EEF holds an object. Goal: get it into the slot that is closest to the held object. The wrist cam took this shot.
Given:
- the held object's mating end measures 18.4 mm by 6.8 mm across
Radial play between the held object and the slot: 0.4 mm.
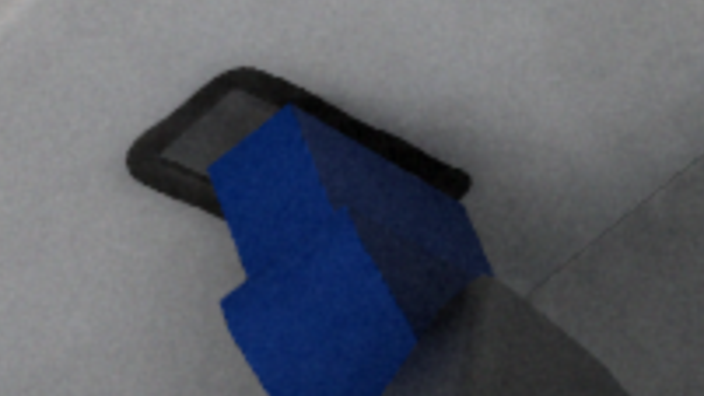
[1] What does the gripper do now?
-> Roll the object 5° counterclockwise, as seen from its rear end. Move the object 1.9 mm left and 0.6 mm away from the camera. Then slide it straight in.

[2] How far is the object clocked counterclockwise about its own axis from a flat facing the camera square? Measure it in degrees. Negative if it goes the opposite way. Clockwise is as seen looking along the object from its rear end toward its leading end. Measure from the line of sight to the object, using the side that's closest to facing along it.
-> 25
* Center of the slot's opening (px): [303, 175]
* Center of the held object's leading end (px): [340, 187]
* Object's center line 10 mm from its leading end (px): [390, 312]
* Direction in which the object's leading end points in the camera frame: [-0.35, -0.75, 0.57]
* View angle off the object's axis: 54°
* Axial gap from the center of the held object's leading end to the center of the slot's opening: 2.4 mm
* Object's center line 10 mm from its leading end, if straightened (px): [384, 311]
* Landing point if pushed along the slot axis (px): [330, 159]
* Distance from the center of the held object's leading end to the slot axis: 2.0 mm
